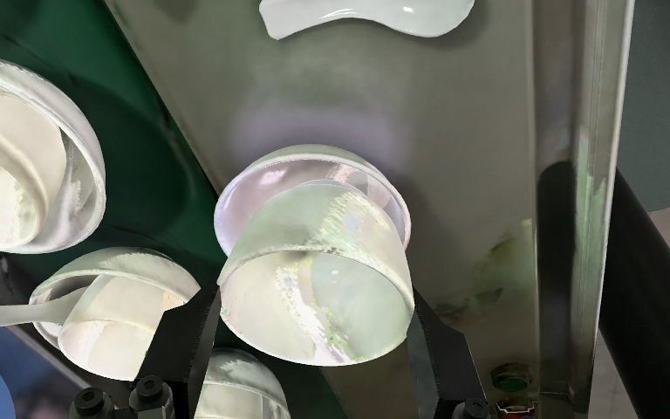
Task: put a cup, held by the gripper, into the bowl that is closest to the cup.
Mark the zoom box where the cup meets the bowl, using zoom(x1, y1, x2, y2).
zoom(150, 0, 550, 400)
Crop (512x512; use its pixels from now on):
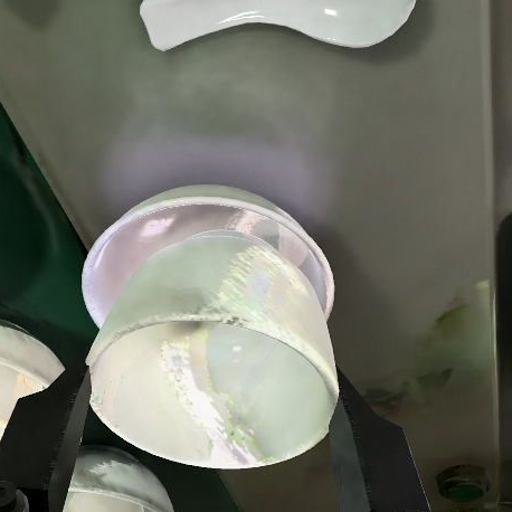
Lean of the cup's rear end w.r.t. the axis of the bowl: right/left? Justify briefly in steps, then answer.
Leading end at (227, 277)
50 mm back along its center line: (209, 403)
If it were straight, that would be at (222, 402)
The difference has a component of 13.3 px left
At about 3.64 px/mm, that's 13.3 / 3.64 = 3.7 mm
Its rear end leans asin(3.7 / 50) = 4° that way, so its leading end points right
Answer: Left
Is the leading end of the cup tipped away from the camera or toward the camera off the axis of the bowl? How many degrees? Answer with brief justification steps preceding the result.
Leading end at (227, 277)
50 mm back along its center line: (209, 403)
If it were straight, that would be at (222, 402)
The difference has a component of 1.7 px away from the camera
At about 2.17 px/mm, that's 1.7 / 2.17 = 0.8 mm
Its rear end leans asin(0.8 / 50) = 1° that way, so its leading end points toward the camera
Answer: 1 deg toward
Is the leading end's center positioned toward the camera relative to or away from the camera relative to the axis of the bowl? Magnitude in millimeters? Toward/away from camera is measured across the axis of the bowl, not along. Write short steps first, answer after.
Leading end at (227, 277), bowl at (208, 300)
Gap along the axis ≈ 4.0 mm
Pushed straight in, it lands at (228, 269)
Its miss has a component of 32.0 px toward the camera
Scale that way ≈ 2.09 px/mm
Offset = 32.0 / 2.09 = 15.3 mm
Answer: 15.3 mm toward
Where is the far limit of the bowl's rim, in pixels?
(204, 374)
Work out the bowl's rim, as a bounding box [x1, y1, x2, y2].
[88, 205, 326, 373]
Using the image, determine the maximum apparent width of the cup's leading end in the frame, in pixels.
127
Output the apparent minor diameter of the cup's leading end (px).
91
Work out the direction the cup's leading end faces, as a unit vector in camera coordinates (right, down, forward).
[0.09, -0.68, 0.73]
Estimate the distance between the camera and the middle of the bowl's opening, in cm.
22.6 cm
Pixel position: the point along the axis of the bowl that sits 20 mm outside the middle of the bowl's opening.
(205, 343)
